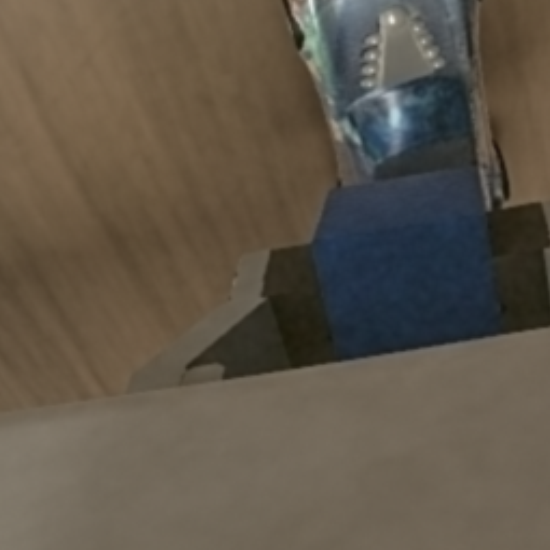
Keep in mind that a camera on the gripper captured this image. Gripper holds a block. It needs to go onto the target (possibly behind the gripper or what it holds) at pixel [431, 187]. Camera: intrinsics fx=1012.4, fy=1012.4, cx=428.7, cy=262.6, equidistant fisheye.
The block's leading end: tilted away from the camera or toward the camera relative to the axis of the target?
Away
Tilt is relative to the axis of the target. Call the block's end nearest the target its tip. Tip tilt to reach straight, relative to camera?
27° toward the camera.
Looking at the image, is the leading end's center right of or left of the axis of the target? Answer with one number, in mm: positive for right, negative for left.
-6.3
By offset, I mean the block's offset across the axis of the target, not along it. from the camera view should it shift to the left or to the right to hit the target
to the right
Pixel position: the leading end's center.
(415, 246)
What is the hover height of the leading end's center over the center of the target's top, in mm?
17.9 mm
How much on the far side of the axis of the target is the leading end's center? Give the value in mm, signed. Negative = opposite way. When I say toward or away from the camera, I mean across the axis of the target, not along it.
-5.6
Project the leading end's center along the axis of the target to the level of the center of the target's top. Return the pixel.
(390, 178)
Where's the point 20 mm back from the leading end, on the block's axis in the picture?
(412, 294)
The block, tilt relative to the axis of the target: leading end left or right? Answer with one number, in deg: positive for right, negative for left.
7
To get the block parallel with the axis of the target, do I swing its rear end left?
No
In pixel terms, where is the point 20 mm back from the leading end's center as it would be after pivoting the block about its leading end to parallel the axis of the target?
(447, 334)
